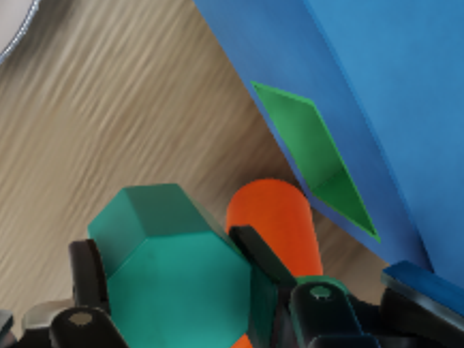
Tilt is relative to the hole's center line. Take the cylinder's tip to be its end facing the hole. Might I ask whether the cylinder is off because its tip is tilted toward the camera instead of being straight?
Yes
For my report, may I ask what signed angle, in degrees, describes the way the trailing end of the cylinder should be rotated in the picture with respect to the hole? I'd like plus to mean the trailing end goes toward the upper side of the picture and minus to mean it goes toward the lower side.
+13°
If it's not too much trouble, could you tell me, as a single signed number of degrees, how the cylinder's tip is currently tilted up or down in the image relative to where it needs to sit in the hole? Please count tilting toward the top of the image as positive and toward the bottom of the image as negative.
+13°
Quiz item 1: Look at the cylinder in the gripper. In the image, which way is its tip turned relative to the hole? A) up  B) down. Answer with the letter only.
A
